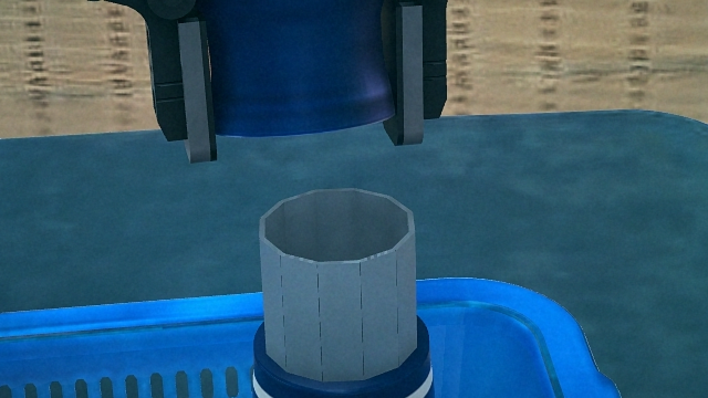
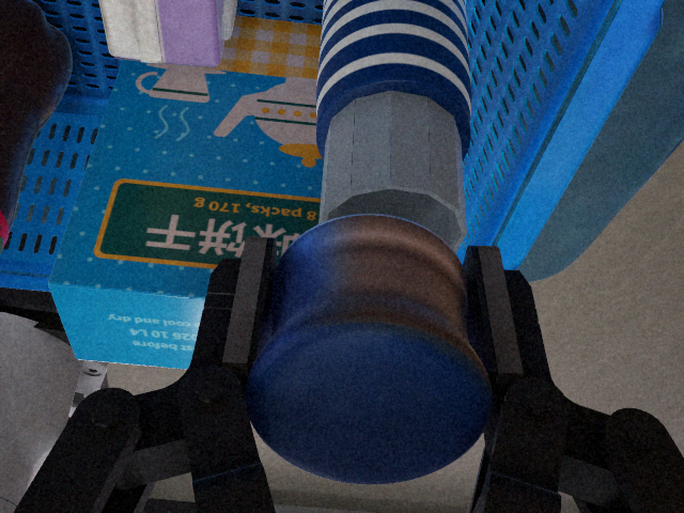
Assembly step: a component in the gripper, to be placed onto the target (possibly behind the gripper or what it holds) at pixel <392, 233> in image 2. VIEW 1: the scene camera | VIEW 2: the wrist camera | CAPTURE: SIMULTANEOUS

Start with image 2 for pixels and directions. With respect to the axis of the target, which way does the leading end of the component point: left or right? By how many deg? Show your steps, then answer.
Leading end at x=369, y=294
30 mm back along its center line: x=368, y=387
If it were straight, that would be at x=365, y=411
The difference has a component of 2.2 px right
At about 4.7 px/mm, that's 2.2 / 4.7 = 0.5 mm
Its tail end leans asin(0.5 / 30) = 1° that way, so its leading end points left
Final answer: 1° left
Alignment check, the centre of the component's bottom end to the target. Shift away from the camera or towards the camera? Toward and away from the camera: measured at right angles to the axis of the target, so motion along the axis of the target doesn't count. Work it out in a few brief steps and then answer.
Image 2: leading end at x=369, y=294, target at x=392, y=233
Image 1: leading end at x=303, y=121, target at x=336, y=224
Let g be the gap along the axis, d the offset away from image 2's camera, and s the offset to the right in image 2
s ≈ -5.5 mm
In image 2 it looks 14.7 mm out along the axis: 0.8 g + 0.6 d + 0.01 s = 14.7
In image 1 it looks 26.5 mm out along the axis: 0.87 g - 0.47 d + 0.11 s = 26.5
Solving: g = 25.8 mm, d = -9.9 mm
Final answer: Away
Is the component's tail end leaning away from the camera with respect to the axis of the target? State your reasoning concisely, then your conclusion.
If it were straight, the component would be seen about 58° from end-on
It's seen about 40° from end-on
Its tail end leans 58 - 40 = 18° towards the camera, so its leading end points away from the camera
Final answer: No
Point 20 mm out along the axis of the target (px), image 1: x=334, y=154
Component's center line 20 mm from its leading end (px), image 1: x=295, y=42
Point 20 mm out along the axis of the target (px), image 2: x=391, y=295
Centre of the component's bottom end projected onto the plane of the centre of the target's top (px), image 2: x=371, y=211
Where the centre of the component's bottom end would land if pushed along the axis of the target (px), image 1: x=307, y=210
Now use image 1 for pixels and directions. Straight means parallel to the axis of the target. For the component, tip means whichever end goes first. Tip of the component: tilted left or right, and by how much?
Right by 3°
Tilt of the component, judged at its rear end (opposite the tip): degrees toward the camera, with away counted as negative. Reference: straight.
-18°
